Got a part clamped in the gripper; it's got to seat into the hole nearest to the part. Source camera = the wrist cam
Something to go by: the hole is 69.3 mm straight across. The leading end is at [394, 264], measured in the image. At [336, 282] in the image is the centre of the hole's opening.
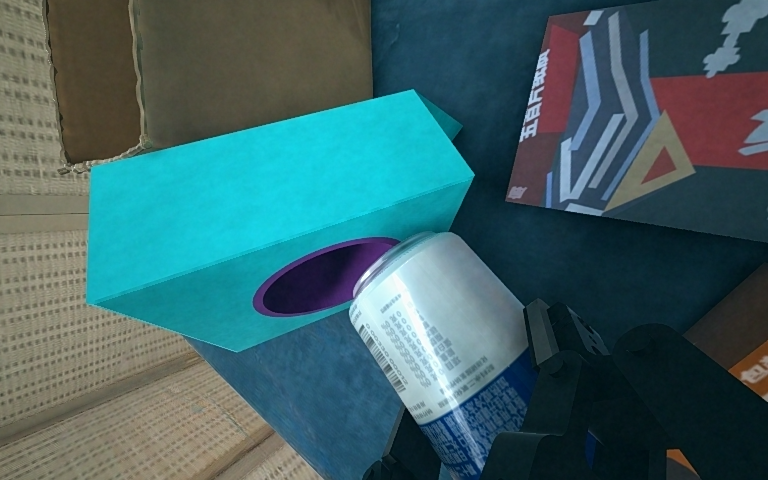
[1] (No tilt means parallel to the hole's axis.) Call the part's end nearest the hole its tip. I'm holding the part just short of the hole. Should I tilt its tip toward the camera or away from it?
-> Away from the camera.
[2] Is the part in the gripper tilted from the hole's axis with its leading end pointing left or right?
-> left
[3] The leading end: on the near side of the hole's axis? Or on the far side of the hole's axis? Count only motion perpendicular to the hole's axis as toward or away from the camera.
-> near side
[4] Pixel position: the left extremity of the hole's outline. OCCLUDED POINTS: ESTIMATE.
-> [269, 310]
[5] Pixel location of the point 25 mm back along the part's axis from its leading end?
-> [427, 306]
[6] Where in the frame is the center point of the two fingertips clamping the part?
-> [482, 366]
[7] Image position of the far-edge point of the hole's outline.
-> [349, 298]
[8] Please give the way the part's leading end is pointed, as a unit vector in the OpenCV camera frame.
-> [-0.58, -0.73, 0.35]
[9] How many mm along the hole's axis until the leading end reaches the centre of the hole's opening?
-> 5.7 mm
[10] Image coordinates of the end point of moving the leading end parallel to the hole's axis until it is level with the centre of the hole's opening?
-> [389, 255]
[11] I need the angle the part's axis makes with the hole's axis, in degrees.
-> 13
